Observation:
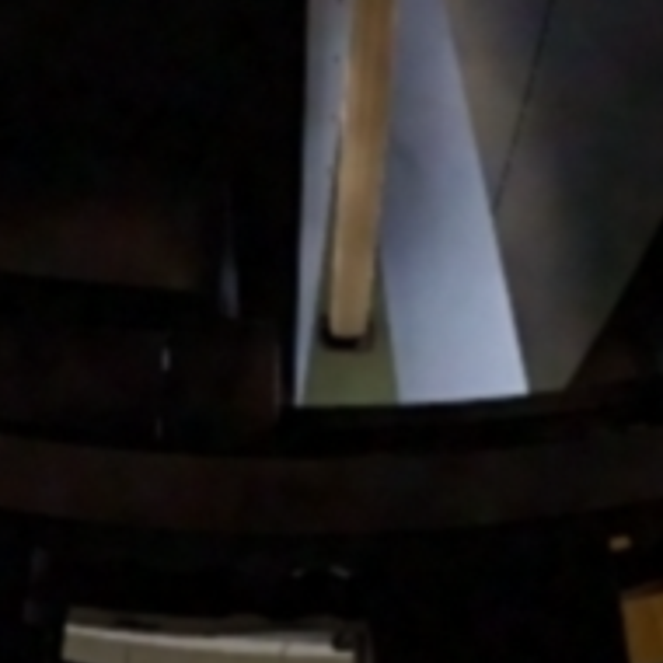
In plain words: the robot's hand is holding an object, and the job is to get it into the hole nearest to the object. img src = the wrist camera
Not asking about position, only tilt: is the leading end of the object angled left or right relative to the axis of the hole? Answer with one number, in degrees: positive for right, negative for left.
4
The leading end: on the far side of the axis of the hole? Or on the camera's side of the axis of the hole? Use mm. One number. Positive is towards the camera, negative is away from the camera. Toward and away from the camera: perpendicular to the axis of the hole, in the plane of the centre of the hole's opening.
-0.7
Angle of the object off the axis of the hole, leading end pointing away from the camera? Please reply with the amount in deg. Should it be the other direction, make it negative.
9
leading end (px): [347, 325]
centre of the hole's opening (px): [345, 332]
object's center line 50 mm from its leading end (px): [361, 166]
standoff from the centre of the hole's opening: 1.5 mm
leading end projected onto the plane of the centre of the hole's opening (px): [346, 329]
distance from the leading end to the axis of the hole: 0.7 mm
